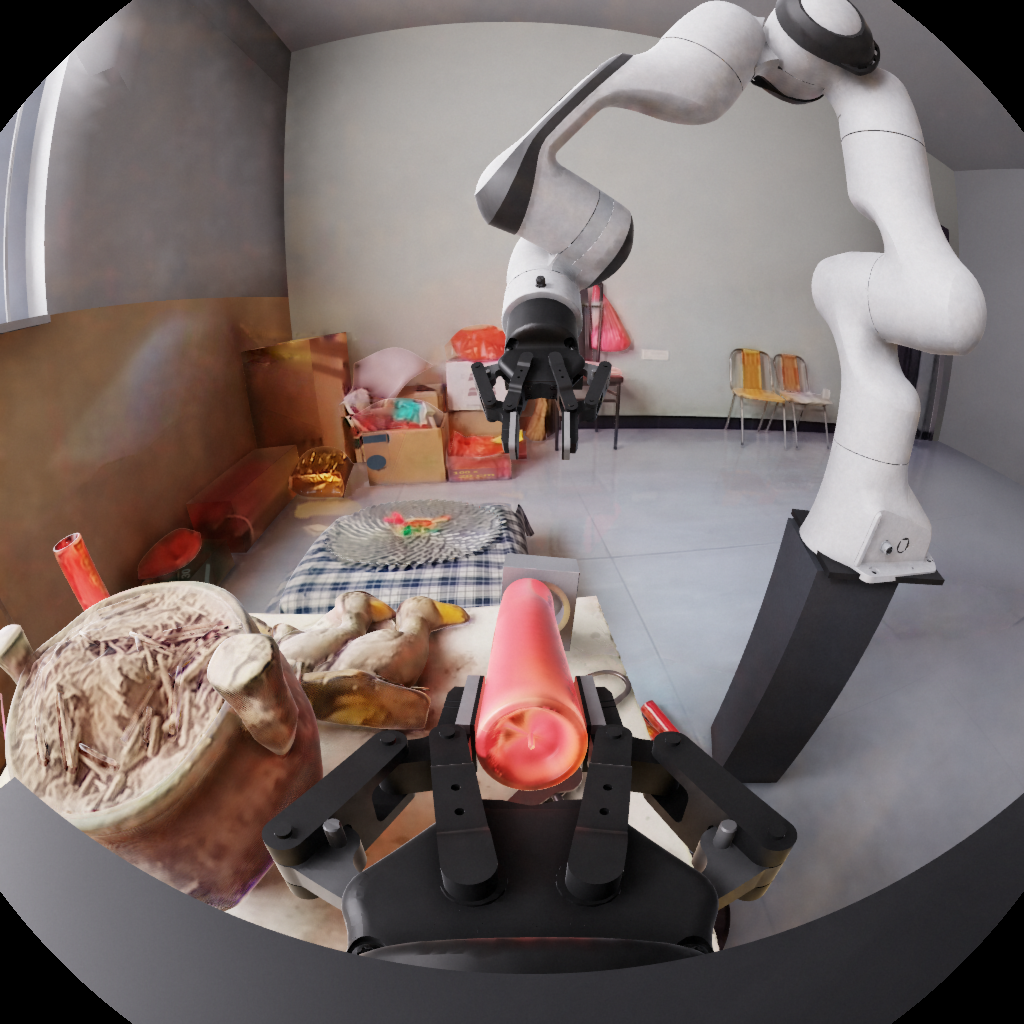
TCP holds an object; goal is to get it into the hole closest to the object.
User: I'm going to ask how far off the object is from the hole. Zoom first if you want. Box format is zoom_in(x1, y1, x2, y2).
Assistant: zoom_in(460, 540, 660, 740)
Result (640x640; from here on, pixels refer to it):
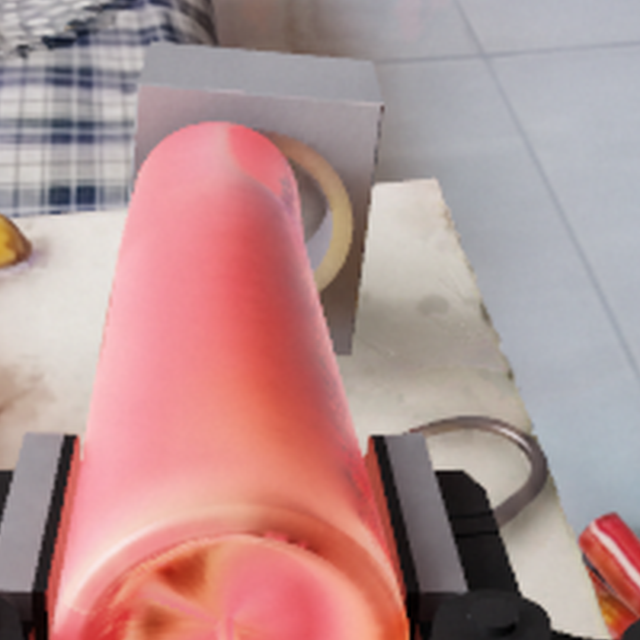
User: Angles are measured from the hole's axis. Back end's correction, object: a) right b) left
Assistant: b
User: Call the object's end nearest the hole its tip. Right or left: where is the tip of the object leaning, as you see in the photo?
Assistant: left
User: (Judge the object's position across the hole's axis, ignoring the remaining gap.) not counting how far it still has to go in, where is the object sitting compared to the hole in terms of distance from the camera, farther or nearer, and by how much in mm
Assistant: nearer, 8 mm
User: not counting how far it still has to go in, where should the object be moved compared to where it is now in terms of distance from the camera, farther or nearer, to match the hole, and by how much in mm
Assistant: farther, 8 mm
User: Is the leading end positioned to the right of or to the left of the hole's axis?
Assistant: Left
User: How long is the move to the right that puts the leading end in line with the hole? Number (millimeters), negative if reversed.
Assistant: 8
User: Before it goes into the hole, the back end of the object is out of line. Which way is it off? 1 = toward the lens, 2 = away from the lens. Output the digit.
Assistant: 1
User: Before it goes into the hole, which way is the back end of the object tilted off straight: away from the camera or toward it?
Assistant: The back end is tilted 6° toward the camera.
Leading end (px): (216, 199)
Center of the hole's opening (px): (247, 225)
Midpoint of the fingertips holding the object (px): (223, 519)
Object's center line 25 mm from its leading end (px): (218, 228)
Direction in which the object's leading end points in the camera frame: [0.02, -0.05, 1.00]
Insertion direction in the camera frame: [0.07, -0.15, 0.99]
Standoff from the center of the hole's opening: 4 mm
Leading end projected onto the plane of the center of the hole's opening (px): (217, 192)
